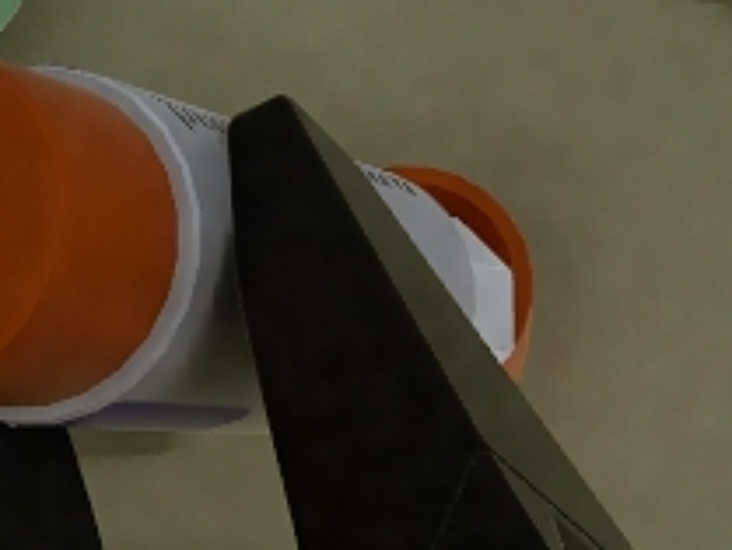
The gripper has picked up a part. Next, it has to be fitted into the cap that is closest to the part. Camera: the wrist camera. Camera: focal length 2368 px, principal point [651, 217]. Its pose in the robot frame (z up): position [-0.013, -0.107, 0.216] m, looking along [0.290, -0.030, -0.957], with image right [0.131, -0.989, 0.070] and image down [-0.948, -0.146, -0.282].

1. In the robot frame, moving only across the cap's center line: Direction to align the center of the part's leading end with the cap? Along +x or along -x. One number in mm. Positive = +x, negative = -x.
3.9

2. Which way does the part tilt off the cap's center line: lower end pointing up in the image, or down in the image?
up

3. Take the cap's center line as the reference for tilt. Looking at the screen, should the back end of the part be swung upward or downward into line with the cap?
upward

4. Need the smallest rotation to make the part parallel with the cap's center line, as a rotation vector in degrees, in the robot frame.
[17, 13, 0]

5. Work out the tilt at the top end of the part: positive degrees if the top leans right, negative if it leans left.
-18°

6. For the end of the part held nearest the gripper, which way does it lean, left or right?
left

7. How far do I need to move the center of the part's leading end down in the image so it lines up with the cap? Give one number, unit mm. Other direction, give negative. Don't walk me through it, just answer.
-4.1

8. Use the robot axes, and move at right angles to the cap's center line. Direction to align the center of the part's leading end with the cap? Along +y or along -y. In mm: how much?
2.0 mm +y

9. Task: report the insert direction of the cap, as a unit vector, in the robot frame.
[0.00, 0.00, -1.00]

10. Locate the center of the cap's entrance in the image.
[407, 284]

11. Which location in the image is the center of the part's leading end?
[422, 315]

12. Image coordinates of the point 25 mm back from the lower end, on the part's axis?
[305, 293]

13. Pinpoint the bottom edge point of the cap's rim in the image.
[404, 390]

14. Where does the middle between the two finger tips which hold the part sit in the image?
[116, 229]

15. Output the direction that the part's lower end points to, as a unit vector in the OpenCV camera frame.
[0.25, 0.10, 0.96]

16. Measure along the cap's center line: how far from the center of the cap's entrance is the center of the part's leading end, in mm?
Can't tell exactly when looking along the axis: about 0 to 16 mm. A look from the side would help.

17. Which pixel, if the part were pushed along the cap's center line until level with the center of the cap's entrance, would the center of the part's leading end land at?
[423, 331]

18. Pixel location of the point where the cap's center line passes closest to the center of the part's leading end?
[405, 266]

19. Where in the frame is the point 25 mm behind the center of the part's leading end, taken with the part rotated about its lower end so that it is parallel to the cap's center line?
[414, 231]
